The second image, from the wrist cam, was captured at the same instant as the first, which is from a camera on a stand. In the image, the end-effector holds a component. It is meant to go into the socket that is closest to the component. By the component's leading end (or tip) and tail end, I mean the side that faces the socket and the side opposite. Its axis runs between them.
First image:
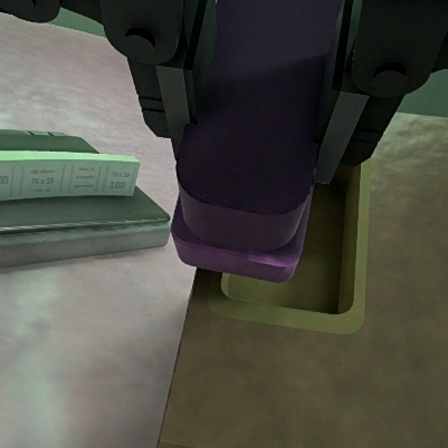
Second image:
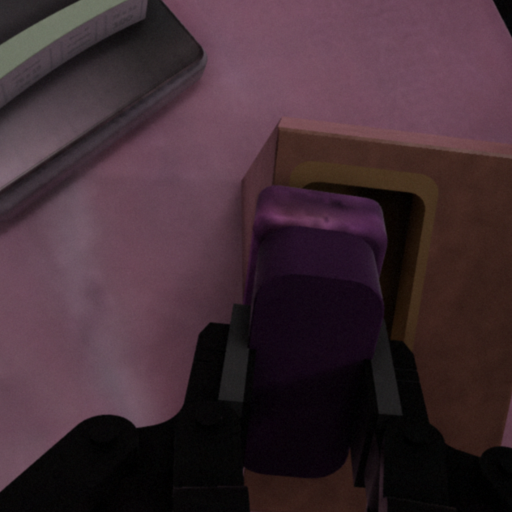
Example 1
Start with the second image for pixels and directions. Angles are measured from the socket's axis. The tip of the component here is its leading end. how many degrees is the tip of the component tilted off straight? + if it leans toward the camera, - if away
+14°
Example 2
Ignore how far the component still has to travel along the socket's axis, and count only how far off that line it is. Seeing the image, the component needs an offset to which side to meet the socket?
The right
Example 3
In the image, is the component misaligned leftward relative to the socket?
Yes
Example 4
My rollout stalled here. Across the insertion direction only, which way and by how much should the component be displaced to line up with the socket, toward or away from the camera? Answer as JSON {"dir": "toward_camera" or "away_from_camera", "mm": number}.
{"dir": "away_from_camera", "mm": 6.4}
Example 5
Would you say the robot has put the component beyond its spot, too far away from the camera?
No
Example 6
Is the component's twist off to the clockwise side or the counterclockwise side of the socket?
clockwise
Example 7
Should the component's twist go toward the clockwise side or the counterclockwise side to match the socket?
counterclockwise
